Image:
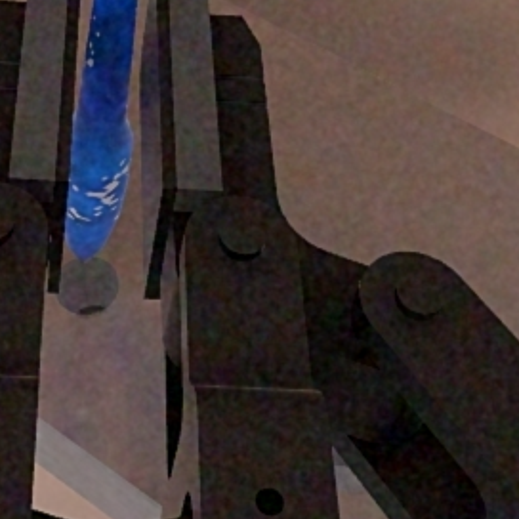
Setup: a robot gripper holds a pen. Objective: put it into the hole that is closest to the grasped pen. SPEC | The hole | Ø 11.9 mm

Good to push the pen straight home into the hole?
No. Swing the pen's tail end 7° left and 9° to the far side, pivoting on its leading end. Then push it straight in.
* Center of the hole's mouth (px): (86, 285)
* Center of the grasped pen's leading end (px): (82, 259)
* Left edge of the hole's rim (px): (54, 290)
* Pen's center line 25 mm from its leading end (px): (90, 198)
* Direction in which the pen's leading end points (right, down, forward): [-0.09, 0.59, 0.81]
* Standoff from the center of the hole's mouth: 7.7 mm
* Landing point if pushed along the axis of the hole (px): (86, 281)
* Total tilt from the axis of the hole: 11°
